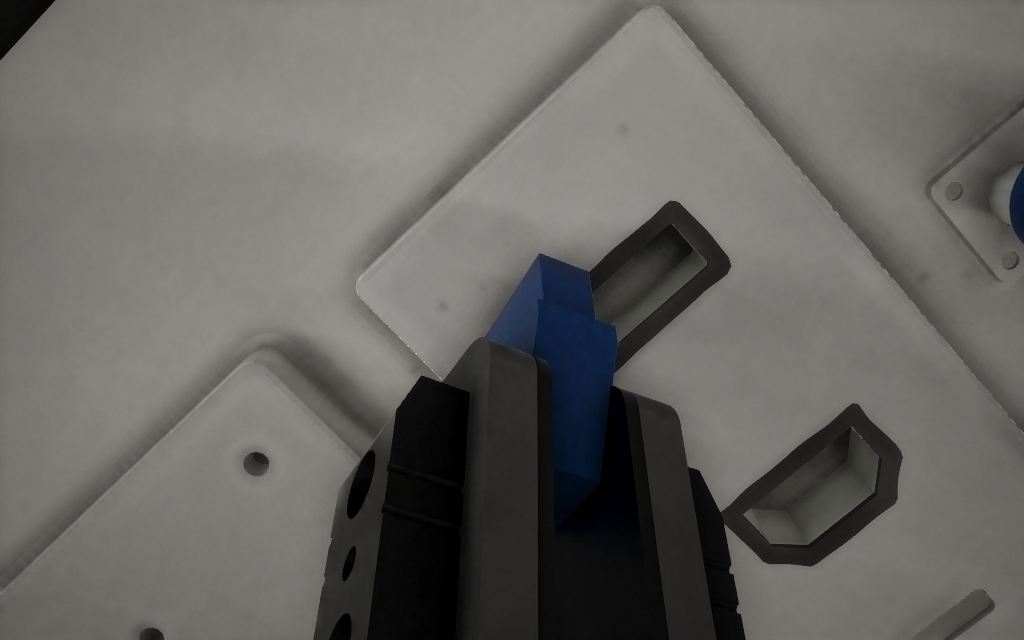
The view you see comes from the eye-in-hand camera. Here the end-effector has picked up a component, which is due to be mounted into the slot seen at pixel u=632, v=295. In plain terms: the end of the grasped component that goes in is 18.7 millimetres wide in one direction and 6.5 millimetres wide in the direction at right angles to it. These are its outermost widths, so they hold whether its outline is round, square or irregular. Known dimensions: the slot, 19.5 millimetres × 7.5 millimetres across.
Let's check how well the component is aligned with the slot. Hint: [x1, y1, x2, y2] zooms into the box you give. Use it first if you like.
[360, 70, 900, 610]
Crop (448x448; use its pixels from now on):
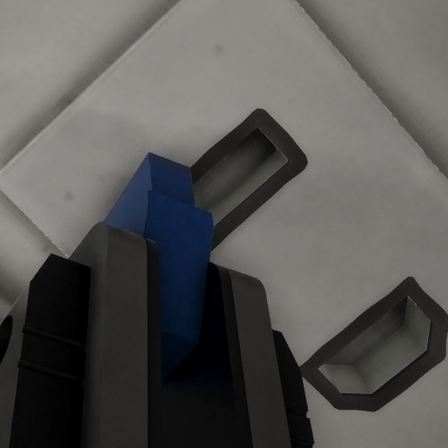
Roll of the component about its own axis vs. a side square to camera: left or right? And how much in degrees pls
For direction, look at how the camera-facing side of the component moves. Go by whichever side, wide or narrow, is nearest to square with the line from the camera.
right, 29.0°
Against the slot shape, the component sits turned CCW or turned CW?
CCW
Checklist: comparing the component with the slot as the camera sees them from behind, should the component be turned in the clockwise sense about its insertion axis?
Yes
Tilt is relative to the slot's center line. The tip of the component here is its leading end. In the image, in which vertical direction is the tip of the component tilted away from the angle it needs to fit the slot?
Up
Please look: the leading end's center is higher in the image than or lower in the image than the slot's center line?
lower
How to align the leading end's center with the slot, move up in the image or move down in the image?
up
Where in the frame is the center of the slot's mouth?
[225, 187]
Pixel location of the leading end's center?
[139, 204]
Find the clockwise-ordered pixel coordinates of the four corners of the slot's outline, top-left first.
[161, 211], [258, 125], [291, 161], [194, 246]
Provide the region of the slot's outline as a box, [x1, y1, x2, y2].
[161, 125, 291, 246]
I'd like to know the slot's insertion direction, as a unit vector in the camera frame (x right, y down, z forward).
[0.00, -0.24, 0.97]
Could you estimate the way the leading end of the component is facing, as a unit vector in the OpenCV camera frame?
[-0.02, -0.68, 0.73]
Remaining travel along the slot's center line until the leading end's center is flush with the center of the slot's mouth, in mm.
Hard to tell when looking along the axis: about 0 to 12 mm. A side view would settle it.
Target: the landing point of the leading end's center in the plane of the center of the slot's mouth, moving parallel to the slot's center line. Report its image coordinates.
[138, 194]
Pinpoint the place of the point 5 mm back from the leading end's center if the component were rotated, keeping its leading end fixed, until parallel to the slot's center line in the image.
[139, 213]
